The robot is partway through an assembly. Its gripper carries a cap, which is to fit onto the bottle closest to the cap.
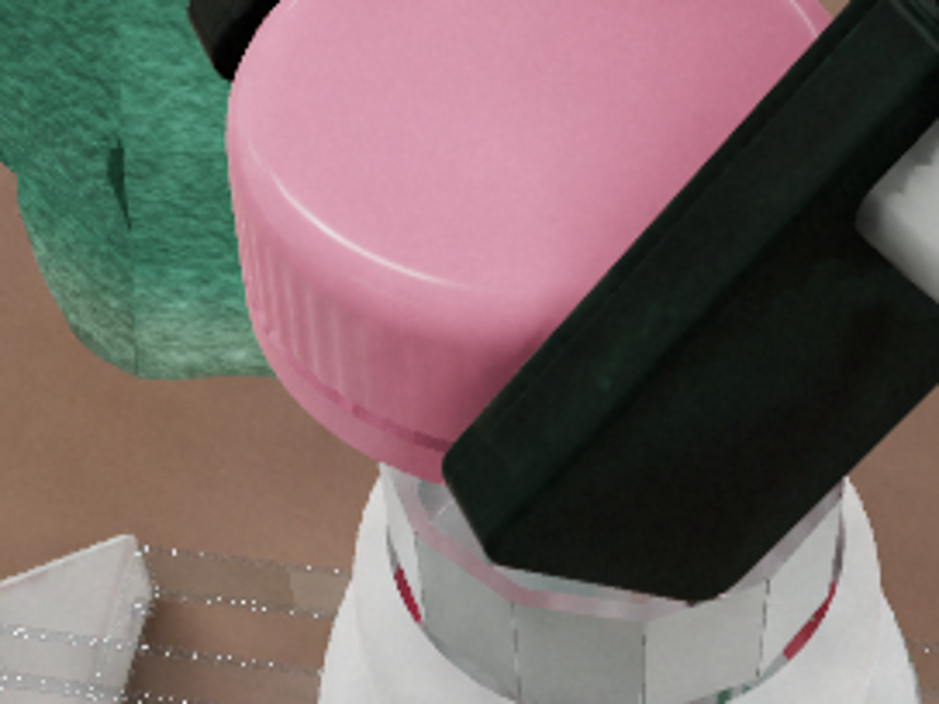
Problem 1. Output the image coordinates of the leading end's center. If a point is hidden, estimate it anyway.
[539, 256]
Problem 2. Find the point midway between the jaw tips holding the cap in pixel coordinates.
[409, 300]
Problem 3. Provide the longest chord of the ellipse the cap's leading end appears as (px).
602 px
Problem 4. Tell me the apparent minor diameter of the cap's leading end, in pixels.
439 px
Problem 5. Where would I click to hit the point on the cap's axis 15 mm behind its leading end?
[541, 93]
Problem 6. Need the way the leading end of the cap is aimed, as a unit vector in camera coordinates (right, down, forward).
[0.09, 0.68, 0.73]
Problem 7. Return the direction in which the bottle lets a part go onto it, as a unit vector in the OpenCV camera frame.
[0.13, 0.66, 0.74]
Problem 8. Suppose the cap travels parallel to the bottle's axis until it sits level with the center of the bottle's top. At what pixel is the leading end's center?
[546, 406]
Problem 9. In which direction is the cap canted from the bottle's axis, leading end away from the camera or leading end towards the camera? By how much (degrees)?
towards, 1°
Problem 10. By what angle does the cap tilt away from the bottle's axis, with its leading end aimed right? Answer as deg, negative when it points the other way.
-2
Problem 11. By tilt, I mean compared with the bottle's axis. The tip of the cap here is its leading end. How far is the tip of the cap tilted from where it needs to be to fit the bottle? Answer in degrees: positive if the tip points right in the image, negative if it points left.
-2°
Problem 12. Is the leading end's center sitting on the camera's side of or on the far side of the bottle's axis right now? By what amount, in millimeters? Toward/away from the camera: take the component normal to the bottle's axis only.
far side, 1 mm
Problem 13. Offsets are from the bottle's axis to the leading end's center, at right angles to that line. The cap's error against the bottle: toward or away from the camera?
Away
